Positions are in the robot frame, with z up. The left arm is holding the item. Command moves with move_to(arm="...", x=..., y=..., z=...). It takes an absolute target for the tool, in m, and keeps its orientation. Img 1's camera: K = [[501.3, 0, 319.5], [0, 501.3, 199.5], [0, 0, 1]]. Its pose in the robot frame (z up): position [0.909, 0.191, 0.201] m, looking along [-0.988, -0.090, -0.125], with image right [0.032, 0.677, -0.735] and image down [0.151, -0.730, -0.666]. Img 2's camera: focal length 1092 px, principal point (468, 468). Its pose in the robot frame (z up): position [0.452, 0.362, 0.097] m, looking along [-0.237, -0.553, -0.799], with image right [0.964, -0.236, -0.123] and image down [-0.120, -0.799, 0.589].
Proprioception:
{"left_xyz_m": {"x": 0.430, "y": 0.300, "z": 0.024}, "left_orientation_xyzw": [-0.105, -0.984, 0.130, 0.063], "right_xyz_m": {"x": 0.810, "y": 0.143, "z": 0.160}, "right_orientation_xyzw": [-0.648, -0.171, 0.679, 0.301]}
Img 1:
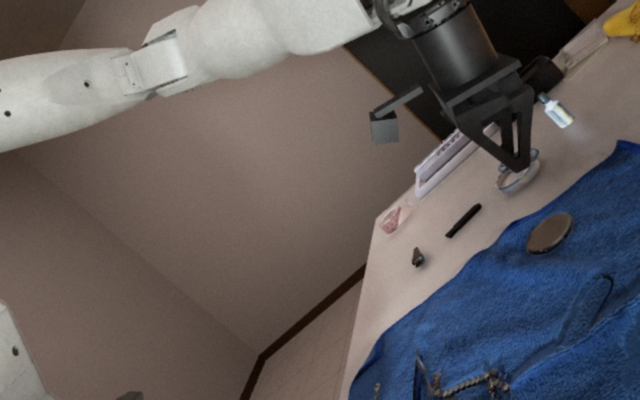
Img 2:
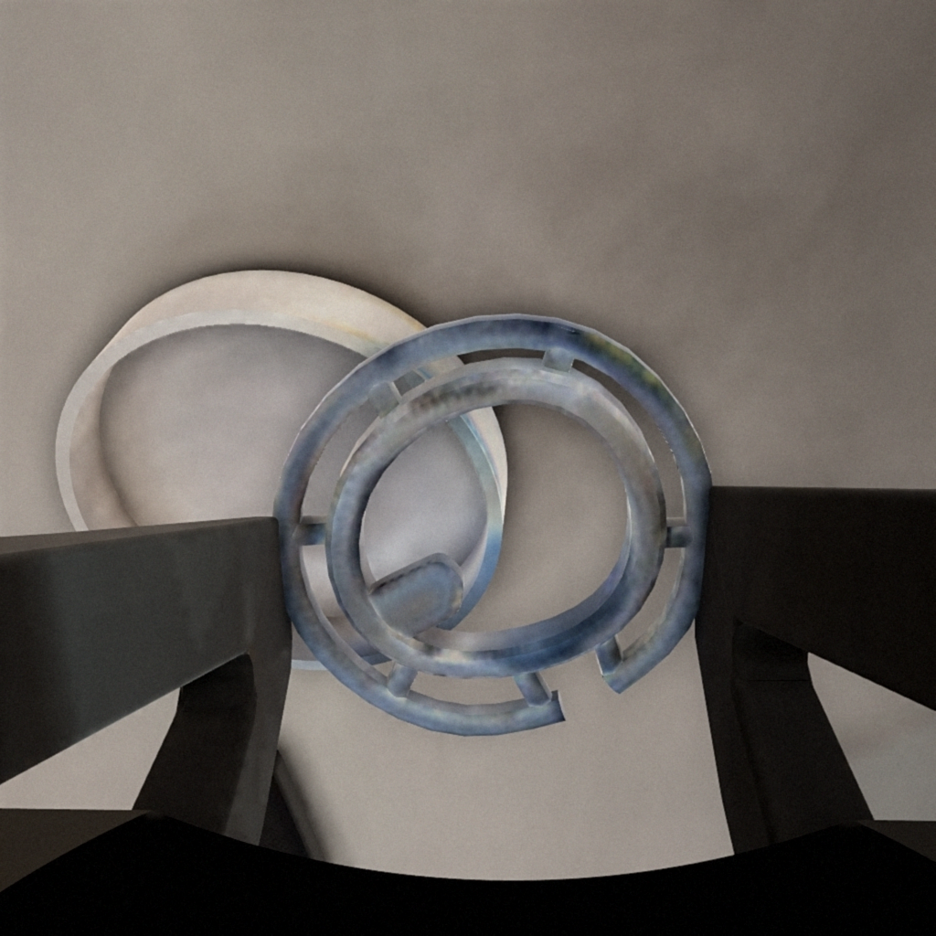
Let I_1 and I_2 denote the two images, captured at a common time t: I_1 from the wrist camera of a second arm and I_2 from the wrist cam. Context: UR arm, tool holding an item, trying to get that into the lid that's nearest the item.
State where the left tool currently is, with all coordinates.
{"x": 0.430, "y": 0.300, "z": 0.024}
